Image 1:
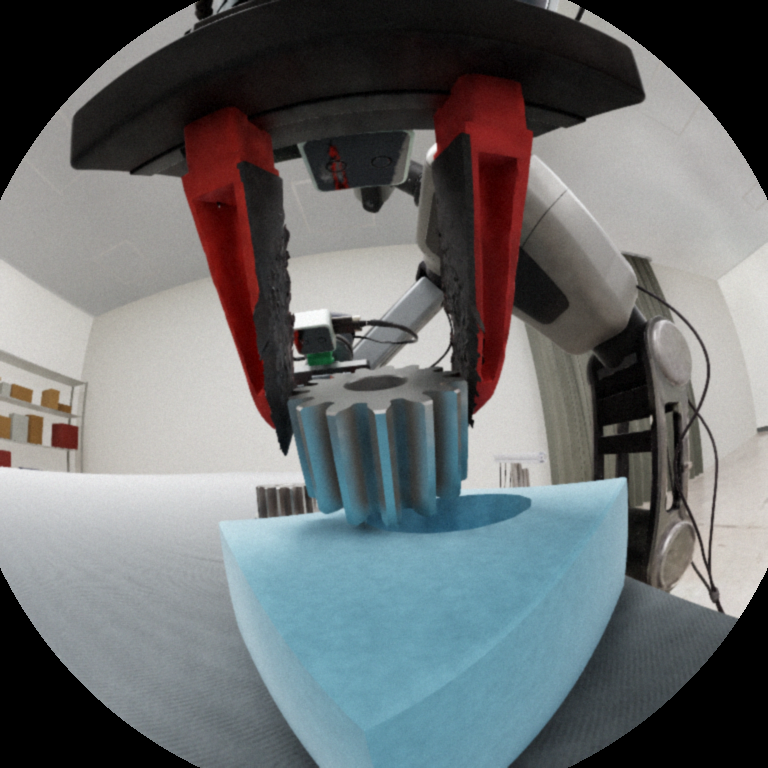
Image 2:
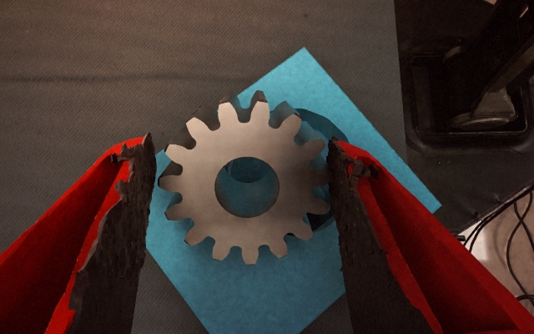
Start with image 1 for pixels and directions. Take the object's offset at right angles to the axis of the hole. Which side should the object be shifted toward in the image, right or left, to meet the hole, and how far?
Right, 16 mm
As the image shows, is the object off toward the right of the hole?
No
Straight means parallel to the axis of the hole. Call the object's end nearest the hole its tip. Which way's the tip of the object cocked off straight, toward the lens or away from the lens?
Away
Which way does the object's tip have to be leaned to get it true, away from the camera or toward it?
Toward
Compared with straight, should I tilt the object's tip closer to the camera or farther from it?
Closer to the camera.
